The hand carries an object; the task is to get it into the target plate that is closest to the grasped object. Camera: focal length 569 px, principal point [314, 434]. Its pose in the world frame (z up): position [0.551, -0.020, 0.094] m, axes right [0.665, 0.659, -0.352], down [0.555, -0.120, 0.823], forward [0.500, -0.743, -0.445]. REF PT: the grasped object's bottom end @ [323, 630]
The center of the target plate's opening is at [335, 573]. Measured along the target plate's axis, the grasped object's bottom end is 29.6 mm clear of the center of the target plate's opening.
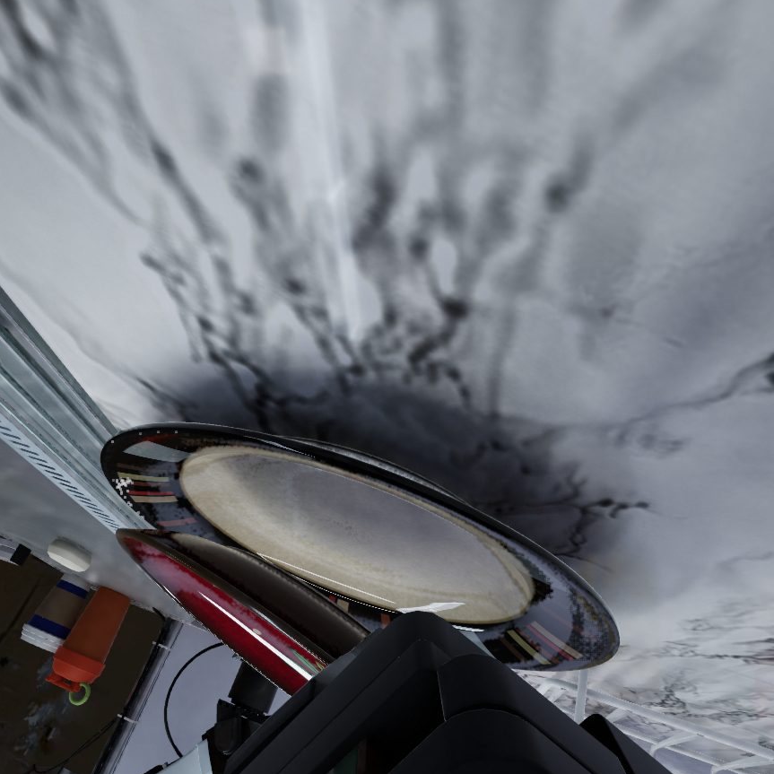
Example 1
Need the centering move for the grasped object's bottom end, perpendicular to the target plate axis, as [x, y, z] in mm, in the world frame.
[17.6, -24.6, 0.0]
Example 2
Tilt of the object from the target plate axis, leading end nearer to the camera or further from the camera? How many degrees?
further, 1°
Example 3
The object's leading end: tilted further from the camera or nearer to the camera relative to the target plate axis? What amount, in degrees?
further, 1°
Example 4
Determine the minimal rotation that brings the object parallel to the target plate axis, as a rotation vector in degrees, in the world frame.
[-8, 11, 0]
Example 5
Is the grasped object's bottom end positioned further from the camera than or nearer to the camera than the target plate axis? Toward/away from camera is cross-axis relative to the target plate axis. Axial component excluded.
nearer
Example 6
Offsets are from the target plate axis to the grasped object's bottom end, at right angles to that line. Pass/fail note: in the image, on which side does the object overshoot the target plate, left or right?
Right
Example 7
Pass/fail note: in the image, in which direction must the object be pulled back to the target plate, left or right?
Left
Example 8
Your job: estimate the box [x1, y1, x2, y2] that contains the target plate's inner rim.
[111, 438, 602, 668]
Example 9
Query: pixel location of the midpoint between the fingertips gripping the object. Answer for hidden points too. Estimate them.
[383, 661]
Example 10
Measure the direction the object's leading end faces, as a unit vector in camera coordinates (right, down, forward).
[0.57, -0.71, 0.42]
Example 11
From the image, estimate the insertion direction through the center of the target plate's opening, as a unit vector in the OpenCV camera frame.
[0.35, -0.82, 0.45]
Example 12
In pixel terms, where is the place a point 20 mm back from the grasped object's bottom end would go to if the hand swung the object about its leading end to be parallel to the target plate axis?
[303, 684]
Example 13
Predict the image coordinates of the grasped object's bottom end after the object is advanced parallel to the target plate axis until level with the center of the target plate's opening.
[348, 557]
